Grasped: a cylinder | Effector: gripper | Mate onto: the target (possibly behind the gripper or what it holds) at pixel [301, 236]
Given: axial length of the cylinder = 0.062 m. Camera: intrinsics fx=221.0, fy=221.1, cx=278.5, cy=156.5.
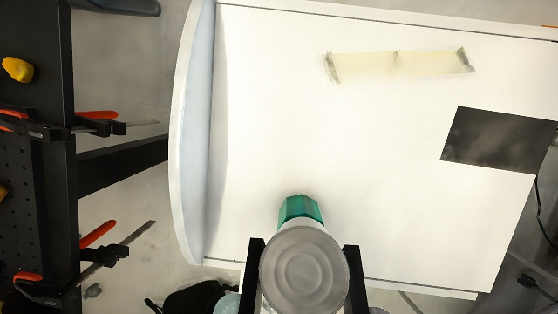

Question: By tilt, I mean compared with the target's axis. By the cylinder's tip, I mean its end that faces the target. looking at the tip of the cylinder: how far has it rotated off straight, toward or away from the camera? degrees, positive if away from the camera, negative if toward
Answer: +24°

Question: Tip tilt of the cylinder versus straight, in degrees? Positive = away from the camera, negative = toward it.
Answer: +24°
